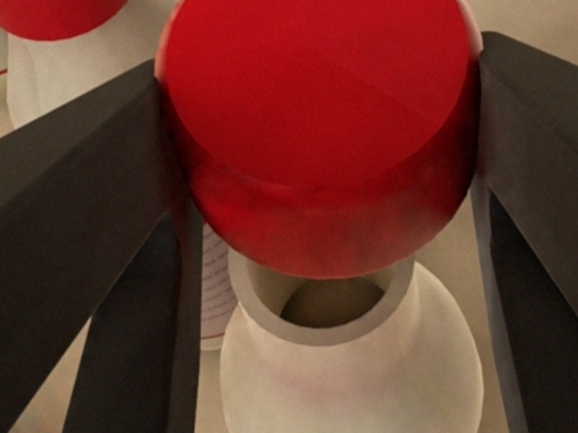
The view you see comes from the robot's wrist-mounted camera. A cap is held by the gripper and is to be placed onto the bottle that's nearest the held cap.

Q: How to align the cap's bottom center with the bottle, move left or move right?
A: Left

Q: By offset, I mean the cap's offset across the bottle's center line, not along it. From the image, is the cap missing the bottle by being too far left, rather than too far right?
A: No

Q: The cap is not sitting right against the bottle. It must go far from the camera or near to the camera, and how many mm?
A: Far from the camera, by 4 mm.

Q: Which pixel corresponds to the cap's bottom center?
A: [328, 137]

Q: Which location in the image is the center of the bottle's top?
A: [320, 254]

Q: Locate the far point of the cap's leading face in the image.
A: [302, 15]

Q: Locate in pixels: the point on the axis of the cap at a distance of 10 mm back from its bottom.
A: [319, 78]

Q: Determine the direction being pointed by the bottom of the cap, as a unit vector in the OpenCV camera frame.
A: [0.11, 0.49, 0.87]

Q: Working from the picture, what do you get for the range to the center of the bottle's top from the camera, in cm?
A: 12.8 cm

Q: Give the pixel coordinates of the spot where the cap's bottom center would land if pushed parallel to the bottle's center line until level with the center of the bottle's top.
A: [352, 278]

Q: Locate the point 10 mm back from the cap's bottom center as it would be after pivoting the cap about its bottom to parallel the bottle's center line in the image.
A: [318, 79]
